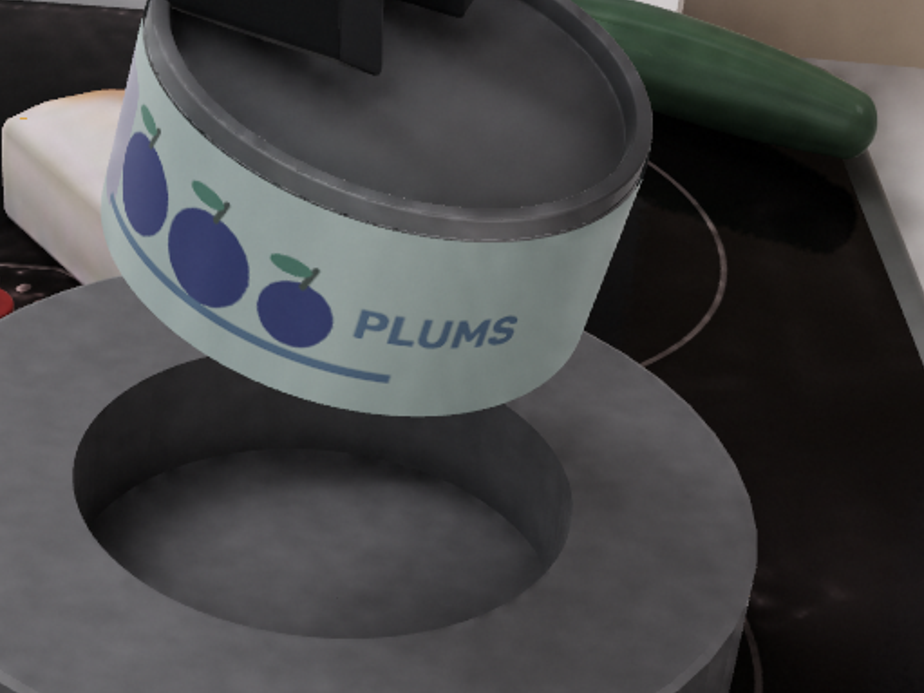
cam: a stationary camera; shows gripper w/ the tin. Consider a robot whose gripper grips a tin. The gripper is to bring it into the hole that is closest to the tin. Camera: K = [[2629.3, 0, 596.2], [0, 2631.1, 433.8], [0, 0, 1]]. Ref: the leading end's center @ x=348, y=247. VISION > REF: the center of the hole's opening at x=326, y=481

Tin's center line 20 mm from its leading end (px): x=387, y=123
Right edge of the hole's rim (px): x=572, y=505
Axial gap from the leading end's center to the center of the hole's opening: 34.3 mm
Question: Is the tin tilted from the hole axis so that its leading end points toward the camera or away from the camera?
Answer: Away
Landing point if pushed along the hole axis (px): x=327, y=465
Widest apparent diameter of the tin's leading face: 499 px
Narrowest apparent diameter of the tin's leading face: 292 px
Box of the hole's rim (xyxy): [74, 347, 572, 637]
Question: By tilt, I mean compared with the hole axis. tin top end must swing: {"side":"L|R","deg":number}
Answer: {"side":"L","deg":9}
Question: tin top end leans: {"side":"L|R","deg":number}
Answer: {"side":"R","deg":9}
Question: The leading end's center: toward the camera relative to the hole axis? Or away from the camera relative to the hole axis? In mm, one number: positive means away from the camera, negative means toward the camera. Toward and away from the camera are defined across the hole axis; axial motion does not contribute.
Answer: 3.9
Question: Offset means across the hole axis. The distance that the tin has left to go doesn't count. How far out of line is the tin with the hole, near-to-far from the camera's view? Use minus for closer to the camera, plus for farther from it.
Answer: +3.9 mm
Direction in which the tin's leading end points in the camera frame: [-0.30, 0.73, 0.62]
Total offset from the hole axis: 3.9 mm
